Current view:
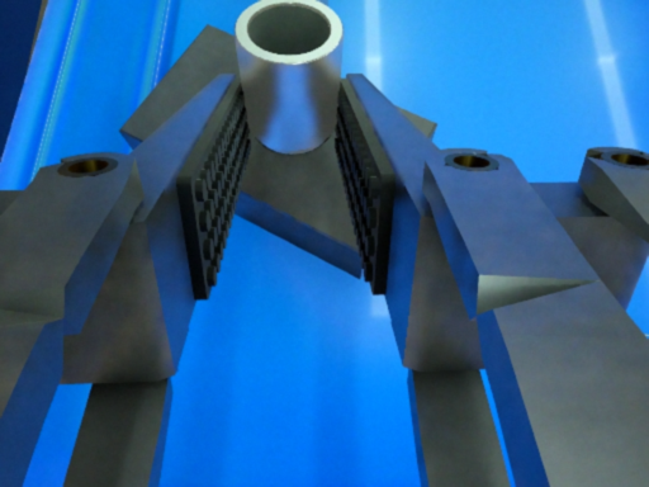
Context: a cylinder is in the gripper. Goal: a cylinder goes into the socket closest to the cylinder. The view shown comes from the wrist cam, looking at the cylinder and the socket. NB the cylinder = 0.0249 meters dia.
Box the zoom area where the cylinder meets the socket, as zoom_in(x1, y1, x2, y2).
zoom_in(120, 0, 440, 320)
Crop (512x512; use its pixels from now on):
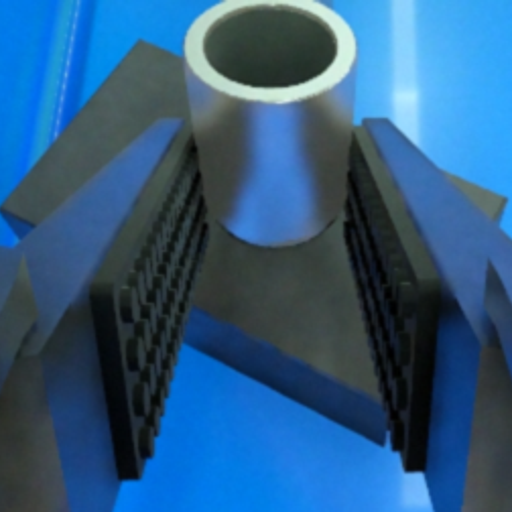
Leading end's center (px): (276, 202)
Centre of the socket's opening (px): (276, 188)
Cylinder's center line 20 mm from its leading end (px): (272, 108)
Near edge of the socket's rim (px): (284, 248)
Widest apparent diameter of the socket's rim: 140 px
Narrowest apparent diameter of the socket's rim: 116 px
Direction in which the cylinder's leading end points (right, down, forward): [-0.03, 0.51, 0.86]
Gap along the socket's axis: 11.8 mm
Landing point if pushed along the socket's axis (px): (281, 239)

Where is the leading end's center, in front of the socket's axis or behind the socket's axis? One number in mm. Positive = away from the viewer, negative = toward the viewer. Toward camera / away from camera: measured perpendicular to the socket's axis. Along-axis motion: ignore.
-11.7

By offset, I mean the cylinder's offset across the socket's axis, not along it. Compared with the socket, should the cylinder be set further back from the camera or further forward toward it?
Further back

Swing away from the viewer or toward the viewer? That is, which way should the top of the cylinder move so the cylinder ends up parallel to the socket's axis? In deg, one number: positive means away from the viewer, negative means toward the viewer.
-9

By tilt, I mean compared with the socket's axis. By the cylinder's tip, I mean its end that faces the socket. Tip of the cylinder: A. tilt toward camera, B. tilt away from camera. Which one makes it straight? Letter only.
B
